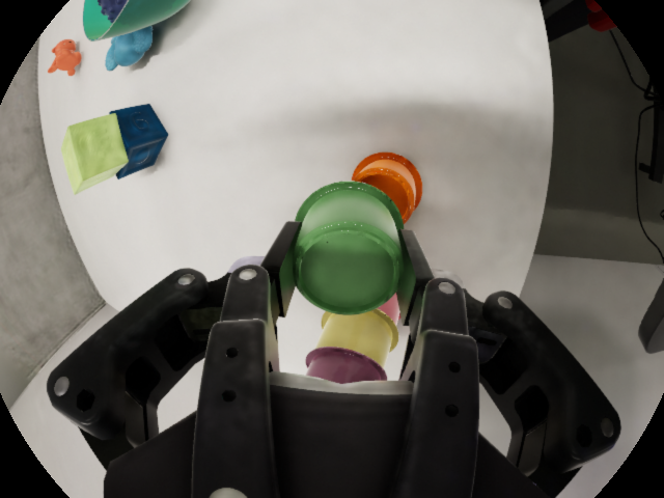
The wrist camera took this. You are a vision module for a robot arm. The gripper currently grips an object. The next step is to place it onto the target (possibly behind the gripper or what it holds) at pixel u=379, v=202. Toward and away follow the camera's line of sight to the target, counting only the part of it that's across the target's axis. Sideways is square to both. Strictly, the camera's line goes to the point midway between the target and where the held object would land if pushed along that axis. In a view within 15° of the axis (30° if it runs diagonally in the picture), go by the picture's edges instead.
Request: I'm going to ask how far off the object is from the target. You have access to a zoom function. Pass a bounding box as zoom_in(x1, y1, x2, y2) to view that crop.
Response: zoom_in(280, 130, 450, 300)
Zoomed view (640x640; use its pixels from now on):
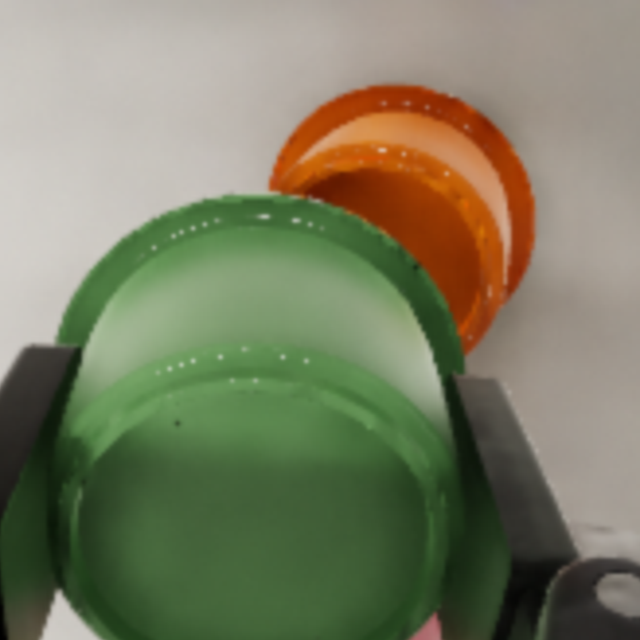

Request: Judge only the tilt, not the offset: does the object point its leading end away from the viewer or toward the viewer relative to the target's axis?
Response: Away

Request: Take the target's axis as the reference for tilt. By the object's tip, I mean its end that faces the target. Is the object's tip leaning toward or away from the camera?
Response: It's leaning away from the camera.

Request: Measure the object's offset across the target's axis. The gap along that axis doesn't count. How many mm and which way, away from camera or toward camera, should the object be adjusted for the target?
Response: 10.4 mm toward the camera.

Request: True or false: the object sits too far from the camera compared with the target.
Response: True

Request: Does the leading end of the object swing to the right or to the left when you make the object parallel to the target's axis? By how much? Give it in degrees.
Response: Right, 12.8°

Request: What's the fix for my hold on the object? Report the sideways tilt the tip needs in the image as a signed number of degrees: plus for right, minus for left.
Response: 12.8°

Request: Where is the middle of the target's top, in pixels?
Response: [374, 274]

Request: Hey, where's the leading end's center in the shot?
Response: [258, 391]

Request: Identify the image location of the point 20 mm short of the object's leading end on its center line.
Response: [255, 469]

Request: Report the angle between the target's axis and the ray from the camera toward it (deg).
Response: 21.1°

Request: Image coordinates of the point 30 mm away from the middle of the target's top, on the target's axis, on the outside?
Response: [338, 350]

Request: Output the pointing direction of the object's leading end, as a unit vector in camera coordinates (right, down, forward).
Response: [0.08, -0.50, 0.86]

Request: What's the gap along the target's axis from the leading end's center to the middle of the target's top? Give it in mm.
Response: 31.2 mm

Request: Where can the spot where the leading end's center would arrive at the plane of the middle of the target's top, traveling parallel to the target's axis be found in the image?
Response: [308, 307]

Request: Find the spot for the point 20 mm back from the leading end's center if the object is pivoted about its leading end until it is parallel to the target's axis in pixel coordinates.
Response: [212, 468]

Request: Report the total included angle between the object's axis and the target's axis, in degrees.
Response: 14.4°
